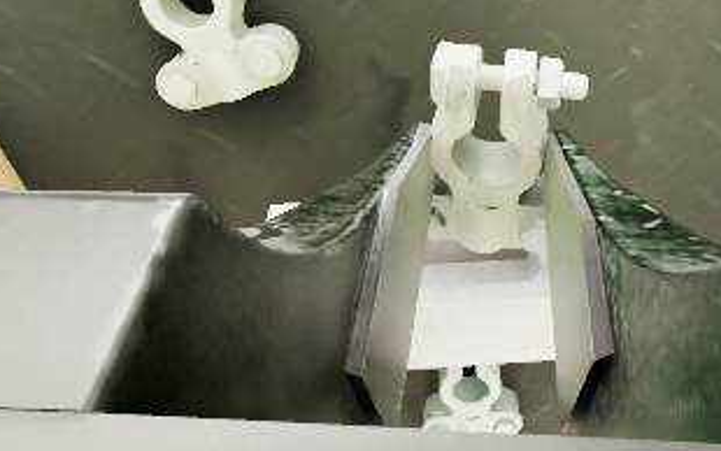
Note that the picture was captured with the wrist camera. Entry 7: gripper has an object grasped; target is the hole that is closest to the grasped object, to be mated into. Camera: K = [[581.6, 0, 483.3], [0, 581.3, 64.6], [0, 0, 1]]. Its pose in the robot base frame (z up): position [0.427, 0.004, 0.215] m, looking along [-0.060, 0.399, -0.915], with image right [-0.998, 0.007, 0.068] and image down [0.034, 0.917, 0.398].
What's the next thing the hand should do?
Roll the object 12 deg counterclockwise, as seen from its rear end. Move the object 0.74 cm left and 0.10 cm to the far side. Then slide it straight in.
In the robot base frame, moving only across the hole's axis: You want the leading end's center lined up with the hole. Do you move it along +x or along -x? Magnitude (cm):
+x, 0.73 cm
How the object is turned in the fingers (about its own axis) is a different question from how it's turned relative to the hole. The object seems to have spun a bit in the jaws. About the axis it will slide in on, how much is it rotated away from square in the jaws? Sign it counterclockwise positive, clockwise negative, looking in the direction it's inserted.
-6°
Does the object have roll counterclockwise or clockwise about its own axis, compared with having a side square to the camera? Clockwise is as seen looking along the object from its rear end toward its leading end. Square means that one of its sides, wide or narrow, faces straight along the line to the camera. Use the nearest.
clockwise
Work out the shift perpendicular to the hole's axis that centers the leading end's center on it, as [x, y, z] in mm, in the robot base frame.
[7.3, -0.4, -1.4]
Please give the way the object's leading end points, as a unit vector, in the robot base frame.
[0.02, 0.97, -0.25]
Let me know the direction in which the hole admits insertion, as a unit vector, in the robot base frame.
[0.00, 0.97, -0.26]
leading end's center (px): [484, 229]
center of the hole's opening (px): [459, 257]
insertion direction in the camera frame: [-0.01, 0.78, 0.62]
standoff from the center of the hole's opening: 1.55 cm
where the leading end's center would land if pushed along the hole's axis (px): [483, 260]
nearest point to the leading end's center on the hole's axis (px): [458, 226]
